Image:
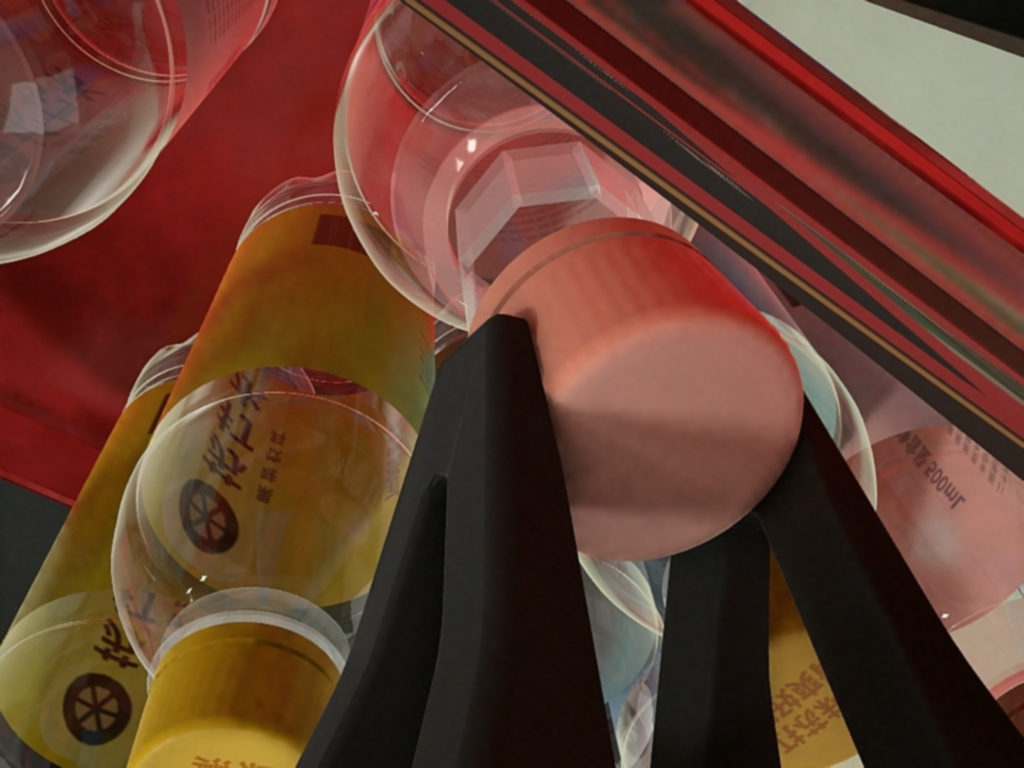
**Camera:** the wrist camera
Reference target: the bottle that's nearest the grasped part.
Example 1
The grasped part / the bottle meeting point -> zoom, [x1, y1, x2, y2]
[440, 110, 840, 510]
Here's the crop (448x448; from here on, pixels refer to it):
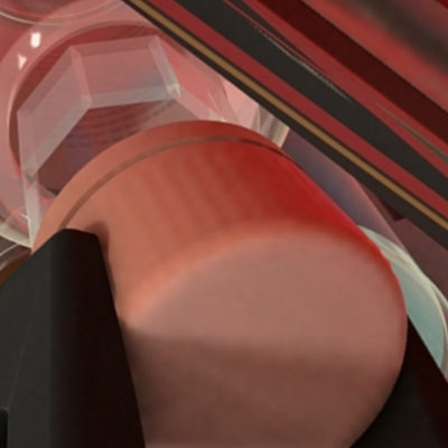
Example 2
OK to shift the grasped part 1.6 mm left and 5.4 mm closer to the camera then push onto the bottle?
No. Swing the grasped part's back end 11° left and 8° closer to the camera, pivoting on its leading end. Then make that move, and push it straight on.
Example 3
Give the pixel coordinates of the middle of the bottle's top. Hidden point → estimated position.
(139, 198)
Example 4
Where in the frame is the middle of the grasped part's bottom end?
(175, 262)
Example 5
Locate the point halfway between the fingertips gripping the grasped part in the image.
(200, 280)
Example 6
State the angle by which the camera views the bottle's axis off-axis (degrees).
24
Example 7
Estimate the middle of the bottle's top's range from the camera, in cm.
11.7 cm
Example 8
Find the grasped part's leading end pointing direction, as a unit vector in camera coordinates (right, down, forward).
[-0.28, -0.51, 0.81]
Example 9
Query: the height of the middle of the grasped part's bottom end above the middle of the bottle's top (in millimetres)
5.0
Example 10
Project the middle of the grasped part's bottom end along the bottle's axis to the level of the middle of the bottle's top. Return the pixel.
(168, 240)
